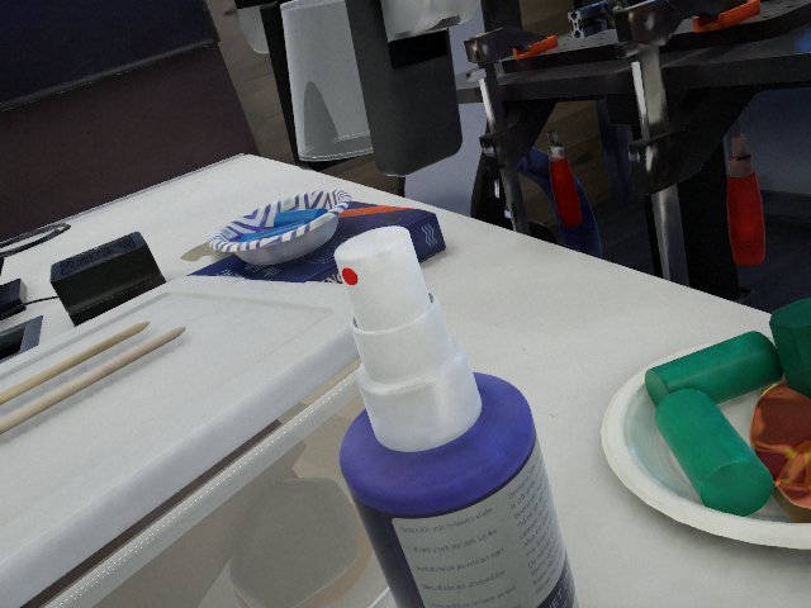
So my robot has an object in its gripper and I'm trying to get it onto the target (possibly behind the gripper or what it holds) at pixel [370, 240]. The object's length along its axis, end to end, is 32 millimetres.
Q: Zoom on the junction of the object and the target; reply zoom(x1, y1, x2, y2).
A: zoom(180, 0, 540, 360)
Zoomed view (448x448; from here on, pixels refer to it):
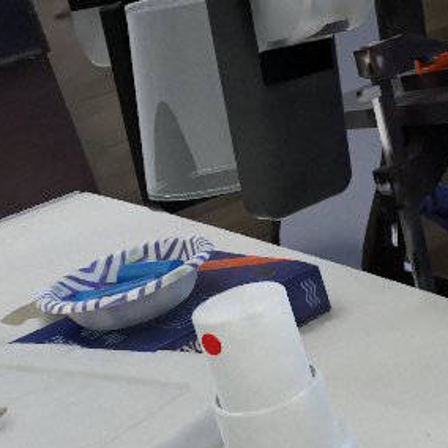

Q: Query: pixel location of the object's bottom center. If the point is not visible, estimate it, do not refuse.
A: (217, 182)

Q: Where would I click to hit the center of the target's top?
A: (237, 299)

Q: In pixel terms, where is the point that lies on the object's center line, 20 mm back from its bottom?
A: (193, 67)

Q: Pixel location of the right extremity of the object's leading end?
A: (286, 168)

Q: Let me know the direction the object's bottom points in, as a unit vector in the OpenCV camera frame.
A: [0.17, 0.90, 0.40]

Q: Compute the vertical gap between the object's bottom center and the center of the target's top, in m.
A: 0.0187

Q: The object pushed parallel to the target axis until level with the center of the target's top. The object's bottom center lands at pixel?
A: (247, 276)

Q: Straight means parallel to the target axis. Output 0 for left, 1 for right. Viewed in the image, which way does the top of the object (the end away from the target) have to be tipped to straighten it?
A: 0

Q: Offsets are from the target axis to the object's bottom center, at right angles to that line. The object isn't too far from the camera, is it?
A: Yes, it is.

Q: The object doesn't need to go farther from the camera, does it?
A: No, it doesn't.
